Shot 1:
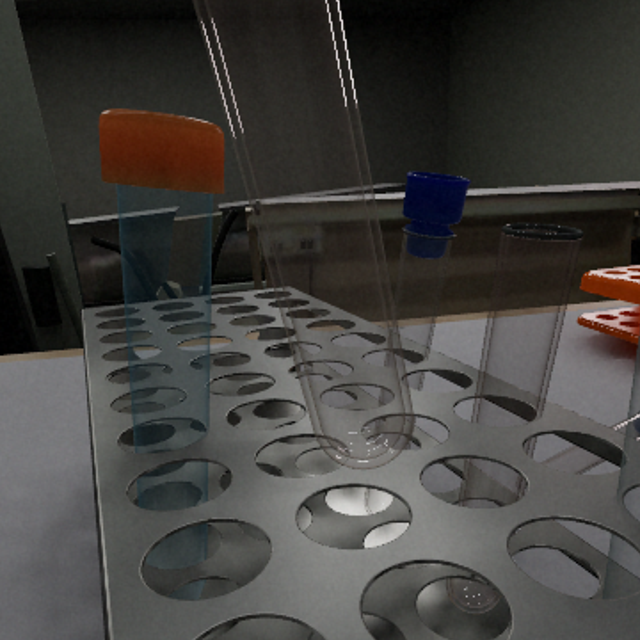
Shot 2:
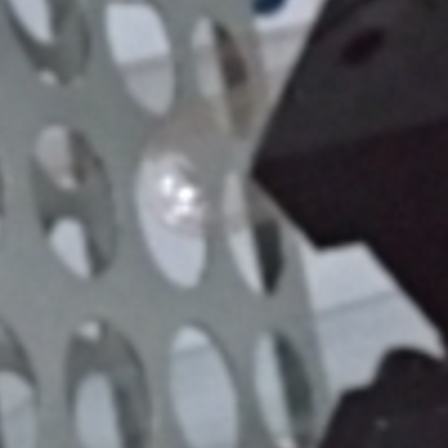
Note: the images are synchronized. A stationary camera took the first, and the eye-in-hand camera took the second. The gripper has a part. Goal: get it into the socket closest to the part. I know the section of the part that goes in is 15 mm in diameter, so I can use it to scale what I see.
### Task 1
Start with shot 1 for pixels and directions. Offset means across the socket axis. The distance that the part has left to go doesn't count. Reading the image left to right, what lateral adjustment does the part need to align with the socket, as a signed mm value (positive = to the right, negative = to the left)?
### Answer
-3 mm

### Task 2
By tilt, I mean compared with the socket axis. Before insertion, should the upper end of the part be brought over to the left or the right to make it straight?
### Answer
right

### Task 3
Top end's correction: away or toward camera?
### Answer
away

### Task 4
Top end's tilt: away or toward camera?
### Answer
toward
